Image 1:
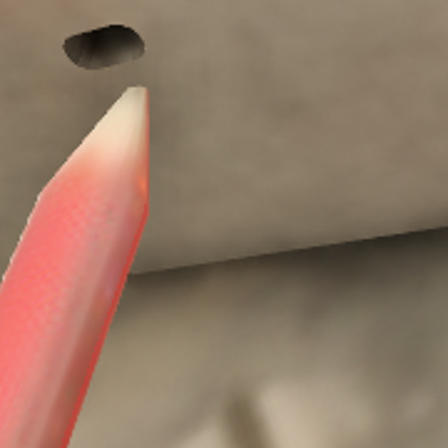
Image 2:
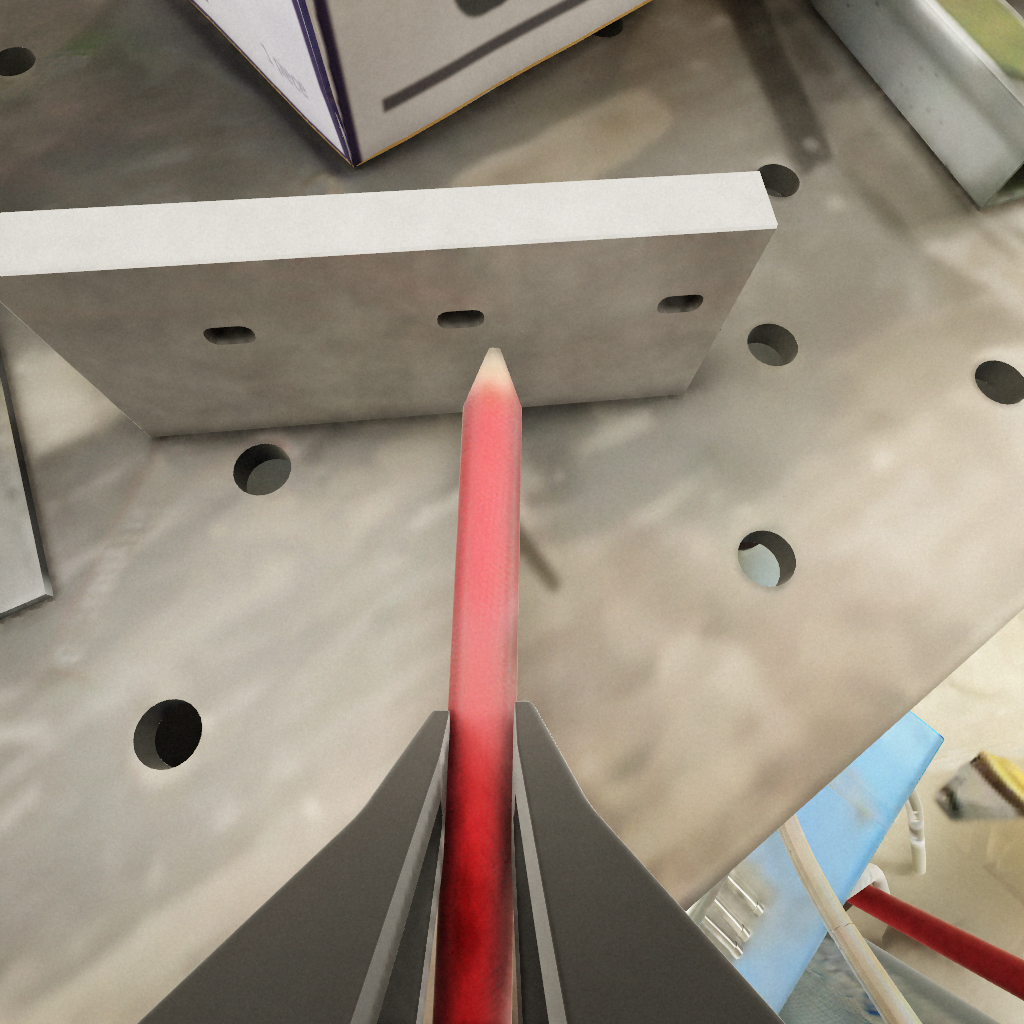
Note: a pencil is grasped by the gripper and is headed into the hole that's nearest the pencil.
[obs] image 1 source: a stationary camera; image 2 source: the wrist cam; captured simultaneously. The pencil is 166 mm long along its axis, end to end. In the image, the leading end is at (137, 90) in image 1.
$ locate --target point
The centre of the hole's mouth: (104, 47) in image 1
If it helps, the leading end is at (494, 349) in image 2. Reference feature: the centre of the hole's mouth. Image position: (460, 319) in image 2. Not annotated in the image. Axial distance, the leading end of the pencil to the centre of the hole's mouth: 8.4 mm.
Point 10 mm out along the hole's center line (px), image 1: (81, 110)
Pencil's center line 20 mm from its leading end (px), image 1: (75, 249)
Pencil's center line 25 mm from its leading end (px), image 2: (491, 451)
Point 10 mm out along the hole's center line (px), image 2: (464, 356)
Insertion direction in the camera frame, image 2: [-0.11, -0.93, 0.35]
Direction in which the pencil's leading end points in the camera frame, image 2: [0.02, -0.95, 0.31]
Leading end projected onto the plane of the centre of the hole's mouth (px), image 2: (490, 318)
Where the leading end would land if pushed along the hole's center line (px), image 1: (153, 38)

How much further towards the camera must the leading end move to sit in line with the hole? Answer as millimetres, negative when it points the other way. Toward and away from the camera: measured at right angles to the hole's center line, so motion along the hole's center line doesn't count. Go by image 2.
+0.9

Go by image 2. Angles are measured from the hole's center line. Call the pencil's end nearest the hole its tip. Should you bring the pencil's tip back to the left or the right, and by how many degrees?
The left, 8°

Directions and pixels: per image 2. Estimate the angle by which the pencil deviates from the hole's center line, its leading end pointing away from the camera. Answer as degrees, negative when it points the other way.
-2

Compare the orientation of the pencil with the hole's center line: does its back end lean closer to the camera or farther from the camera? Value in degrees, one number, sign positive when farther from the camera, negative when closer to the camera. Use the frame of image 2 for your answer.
+2

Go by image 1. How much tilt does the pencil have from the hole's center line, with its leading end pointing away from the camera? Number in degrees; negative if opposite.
-7

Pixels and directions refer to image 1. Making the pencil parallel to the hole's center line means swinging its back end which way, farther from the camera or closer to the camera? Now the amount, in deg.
7° closer
